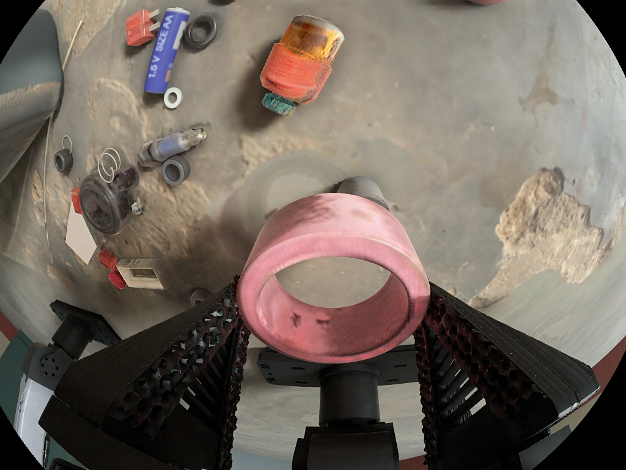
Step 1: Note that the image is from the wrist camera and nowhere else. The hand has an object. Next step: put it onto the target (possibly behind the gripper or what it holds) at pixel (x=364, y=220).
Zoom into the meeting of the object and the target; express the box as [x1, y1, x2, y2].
[190, 110, 430, 350]
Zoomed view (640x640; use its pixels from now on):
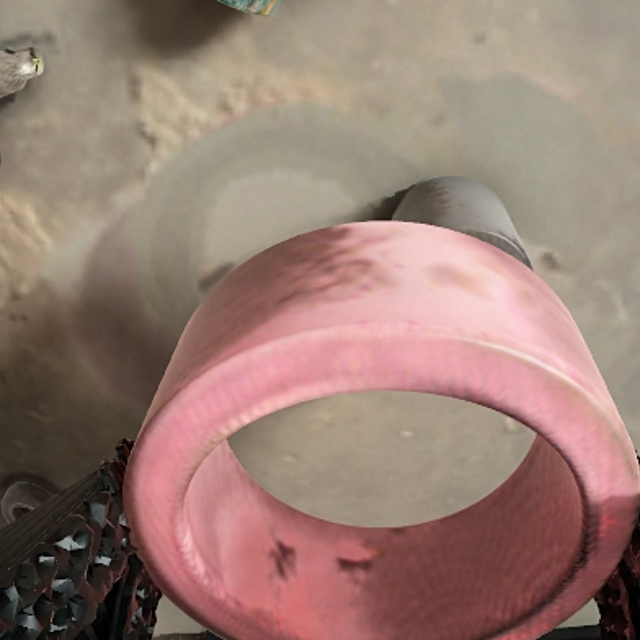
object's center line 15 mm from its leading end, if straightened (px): (381, 482)

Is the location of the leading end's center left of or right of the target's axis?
left

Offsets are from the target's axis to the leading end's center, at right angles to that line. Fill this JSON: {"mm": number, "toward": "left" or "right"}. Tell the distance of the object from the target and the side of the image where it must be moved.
{"mm": 17.6, "toward": "right"}
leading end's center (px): (381, 417)
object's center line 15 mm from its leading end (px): (381, 481)
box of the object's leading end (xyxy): [172, 217, 588, 551]

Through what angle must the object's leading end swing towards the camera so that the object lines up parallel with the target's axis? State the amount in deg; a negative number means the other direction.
1.1
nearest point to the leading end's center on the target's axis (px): (485, 375)
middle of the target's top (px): (465, 293)
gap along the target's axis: 26.1 mm
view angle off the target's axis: 30.5 degrees

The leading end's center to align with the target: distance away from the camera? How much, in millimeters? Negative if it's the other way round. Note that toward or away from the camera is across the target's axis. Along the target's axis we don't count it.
-6.2
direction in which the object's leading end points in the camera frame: [0.06, -0.53, 0.85]
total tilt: 1.1 degrees
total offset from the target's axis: 18.6 mm
